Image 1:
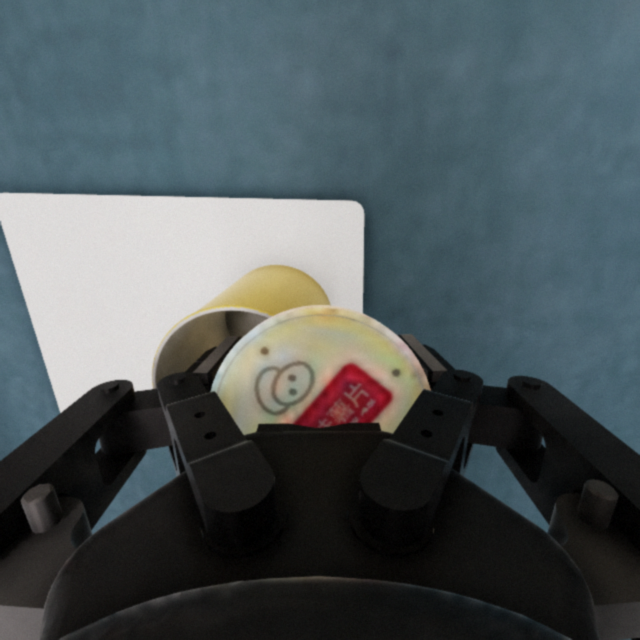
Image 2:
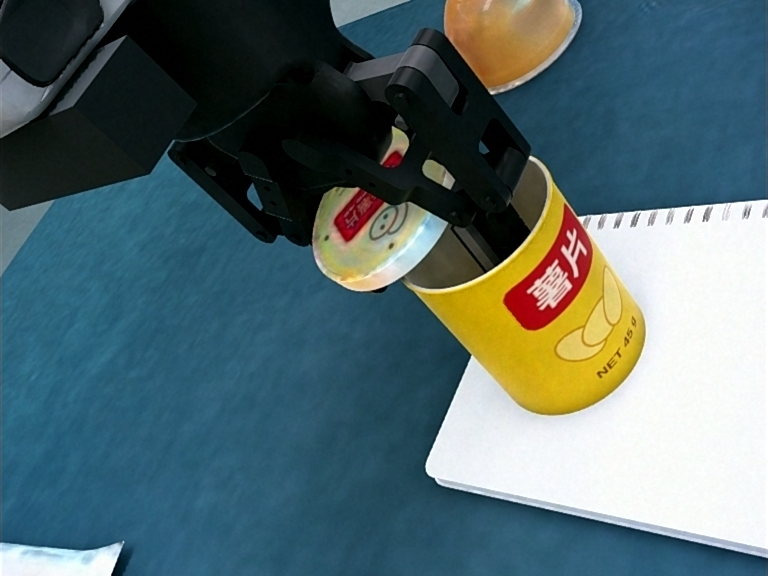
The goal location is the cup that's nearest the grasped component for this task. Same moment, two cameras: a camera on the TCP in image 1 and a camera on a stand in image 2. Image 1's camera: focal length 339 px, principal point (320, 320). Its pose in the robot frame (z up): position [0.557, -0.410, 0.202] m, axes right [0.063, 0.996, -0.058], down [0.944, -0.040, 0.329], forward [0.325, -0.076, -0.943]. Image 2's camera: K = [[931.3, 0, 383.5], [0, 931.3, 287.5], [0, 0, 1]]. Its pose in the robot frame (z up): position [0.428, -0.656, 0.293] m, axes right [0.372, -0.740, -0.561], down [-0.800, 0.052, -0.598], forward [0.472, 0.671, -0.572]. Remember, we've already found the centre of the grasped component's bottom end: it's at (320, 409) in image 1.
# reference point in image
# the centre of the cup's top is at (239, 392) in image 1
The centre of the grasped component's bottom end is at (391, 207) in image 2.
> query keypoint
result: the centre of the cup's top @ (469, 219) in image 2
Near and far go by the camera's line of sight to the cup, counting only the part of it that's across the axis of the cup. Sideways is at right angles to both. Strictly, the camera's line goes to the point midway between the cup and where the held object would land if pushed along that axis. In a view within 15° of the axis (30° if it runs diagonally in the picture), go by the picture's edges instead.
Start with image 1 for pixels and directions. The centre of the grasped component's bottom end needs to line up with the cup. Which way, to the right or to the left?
left
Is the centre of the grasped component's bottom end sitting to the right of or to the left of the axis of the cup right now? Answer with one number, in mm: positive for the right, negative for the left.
29
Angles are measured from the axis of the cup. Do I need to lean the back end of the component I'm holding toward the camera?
No.
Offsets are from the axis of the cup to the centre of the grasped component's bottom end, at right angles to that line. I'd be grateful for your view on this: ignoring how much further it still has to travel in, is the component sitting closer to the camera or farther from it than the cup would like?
closer
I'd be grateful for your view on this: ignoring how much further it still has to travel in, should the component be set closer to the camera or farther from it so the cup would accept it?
farther
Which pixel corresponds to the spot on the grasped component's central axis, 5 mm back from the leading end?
(320, 415)
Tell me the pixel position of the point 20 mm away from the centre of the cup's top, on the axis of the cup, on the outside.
(221, 425)
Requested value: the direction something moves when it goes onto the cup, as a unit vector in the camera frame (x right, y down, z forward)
[0.06, -0.33, 0.94]
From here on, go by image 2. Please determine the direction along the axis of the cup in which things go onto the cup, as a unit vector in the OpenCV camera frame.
[0.56, 0.60, 0.57]
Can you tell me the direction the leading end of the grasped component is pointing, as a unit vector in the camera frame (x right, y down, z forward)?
[0.68, 0.42, 0.60]
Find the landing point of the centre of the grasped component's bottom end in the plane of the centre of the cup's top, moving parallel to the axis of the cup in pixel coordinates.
(406, 225)
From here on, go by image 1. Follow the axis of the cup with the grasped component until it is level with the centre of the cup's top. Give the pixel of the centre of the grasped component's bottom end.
(322, 392)
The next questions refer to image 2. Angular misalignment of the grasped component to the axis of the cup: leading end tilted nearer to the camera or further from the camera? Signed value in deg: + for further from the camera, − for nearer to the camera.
4
